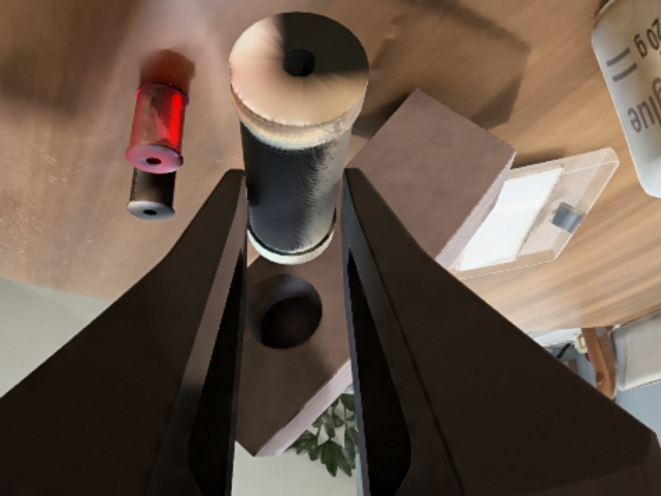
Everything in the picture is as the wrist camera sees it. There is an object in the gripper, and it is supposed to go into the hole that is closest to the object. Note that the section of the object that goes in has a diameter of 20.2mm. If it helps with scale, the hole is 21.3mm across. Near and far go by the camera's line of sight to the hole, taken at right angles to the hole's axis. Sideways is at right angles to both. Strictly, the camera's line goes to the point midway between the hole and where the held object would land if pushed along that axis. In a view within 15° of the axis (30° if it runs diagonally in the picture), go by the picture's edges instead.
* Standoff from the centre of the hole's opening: 29 mm
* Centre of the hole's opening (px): x=282, y=310
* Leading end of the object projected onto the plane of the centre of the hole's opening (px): x=304, y=262
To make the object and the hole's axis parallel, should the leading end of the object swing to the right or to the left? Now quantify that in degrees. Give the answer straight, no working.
8° right
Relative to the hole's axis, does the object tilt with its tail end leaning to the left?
No
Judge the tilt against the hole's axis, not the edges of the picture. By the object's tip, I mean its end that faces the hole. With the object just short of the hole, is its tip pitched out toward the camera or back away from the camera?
Back away from the camera
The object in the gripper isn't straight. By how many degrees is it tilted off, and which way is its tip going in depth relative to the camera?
4°, tip away from the camera
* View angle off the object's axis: 22°
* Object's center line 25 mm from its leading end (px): x=293, y=177
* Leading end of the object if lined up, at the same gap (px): x=263, y=281
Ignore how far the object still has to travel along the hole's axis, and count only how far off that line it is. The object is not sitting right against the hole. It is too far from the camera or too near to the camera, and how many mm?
Too far from the camera, by 10 mm.
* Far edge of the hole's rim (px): x=266, y=277
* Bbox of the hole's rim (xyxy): [243, 274, 322, 348]
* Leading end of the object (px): x=290, y=224
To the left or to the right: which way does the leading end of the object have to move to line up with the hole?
Left
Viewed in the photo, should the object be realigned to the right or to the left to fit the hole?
Left
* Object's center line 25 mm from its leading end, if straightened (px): x=273, y=178
